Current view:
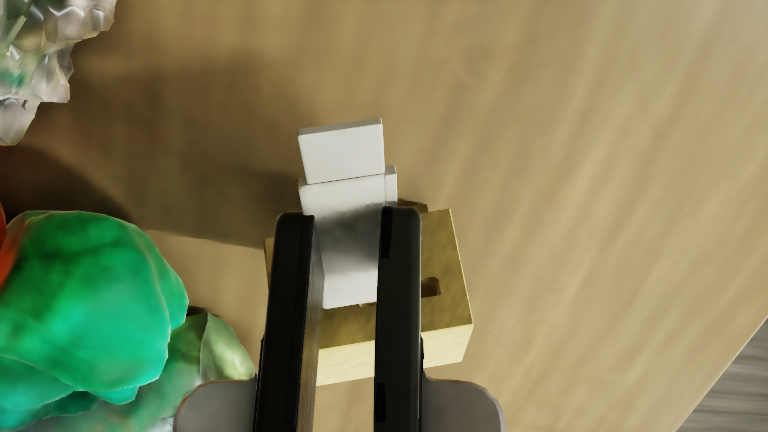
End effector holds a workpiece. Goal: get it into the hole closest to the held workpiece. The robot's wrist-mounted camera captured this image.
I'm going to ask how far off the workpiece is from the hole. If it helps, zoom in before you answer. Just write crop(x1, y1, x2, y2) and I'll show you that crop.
crop(230, 142, 520, 432)
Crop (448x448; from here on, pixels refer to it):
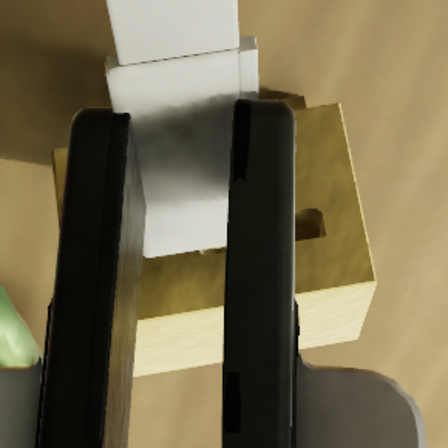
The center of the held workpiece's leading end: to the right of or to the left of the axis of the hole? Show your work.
Leading end at [200, 244], hole at [260, 231]
Gap along the axis ≈ 6.1 mm
Pushed straight in, it lands at [203, 255]
Its miss has a component of 57.4 px to the left
Scale that way ≈ 7.36 px/mm
Offset = 57.4 / 7.36 = 7.8 mm
=> left
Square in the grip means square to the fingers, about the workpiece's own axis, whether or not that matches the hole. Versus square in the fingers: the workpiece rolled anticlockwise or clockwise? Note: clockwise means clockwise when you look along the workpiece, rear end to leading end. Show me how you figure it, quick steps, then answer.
Across its leading end, its midline runs from [142, 253] to [258, 235]
Square in the fingers, that would run from [142, 243] to [259, 245]
So it's rolled about 11° anticlockwise
=> anticlockwise
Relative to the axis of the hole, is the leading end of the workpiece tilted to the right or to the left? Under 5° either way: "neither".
neither
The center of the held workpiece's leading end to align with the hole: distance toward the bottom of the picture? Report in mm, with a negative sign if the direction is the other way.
-3.2
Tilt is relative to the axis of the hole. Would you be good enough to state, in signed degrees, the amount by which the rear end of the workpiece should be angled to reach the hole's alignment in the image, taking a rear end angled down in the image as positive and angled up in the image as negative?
+11°
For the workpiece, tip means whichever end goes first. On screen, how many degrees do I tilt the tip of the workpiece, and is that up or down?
11°, up
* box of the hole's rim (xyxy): [195, 206, 326, 257]
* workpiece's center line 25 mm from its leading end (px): [189, 147]
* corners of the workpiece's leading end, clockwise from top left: [141, 245], [256, 227], [259, 242], [143, 260]
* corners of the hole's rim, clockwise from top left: [195, 227], [320, 206], [326, 236], [200, 257]
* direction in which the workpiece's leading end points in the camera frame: [0.02, 0.53, 0.85]
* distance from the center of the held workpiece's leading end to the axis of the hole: 8.4 mm
